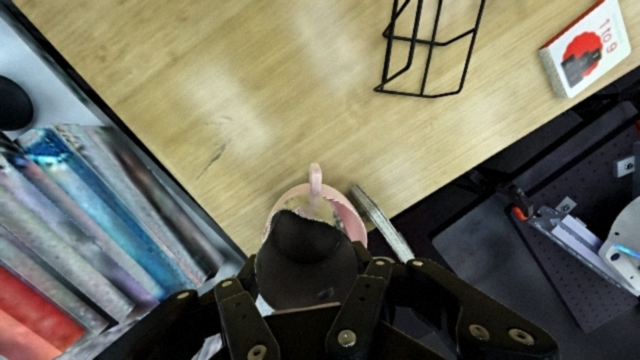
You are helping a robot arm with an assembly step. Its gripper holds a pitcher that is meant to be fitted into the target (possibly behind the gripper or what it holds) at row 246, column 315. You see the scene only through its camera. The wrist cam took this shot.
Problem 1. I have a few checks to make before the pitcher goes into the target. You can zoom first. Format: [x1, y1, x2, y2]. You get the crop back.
[180, 20, 480, 320]
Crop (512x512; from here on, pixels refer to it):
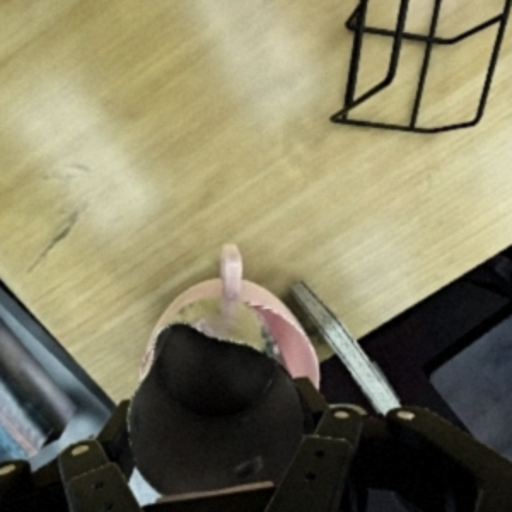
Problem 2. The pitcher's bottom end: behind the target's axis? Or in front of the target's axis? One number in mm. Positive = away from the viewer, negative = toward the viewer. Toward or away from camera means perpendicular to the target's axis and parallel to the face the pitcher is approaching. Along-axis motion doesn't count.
-31.5
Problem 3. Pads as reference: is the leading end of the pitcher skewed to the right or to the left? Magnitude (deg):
0°
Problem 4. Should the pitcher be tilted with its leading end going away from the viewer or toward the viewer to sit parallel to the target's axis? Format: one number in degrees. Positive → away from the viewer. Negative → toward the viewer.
-11
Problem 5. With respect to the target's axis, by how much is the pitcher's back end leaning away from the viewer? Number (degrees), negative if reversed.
-11
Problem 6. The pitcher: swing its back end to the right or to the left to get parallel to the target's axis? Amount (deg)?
0°
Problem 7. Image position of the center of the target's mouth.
(231,386)
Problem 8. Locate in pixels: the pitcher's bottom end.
(217,357)
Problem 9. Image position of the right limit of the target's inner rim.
(317,377)
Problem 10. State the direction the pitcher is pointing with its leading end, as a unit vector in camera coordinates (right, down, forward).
[-0.07, -0.07, 0.99]
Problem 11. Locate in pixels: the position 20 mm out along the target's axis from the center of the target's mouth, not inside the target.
(233,404)
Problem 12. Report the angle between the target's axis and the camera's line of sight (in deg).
34°
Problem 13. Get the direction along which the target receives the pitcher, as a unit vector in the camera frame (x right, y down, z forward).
[-0.09, -0.27, 0.96]
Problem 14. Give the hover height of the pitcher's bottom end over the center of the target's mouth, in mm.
14.8 mm
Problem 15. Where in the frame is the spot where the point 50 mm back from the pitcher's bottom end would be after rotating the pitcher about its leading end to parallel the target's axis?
(219,409)
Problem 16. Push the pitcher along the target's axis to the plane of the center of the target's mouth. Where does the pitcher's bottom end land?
(216,346)
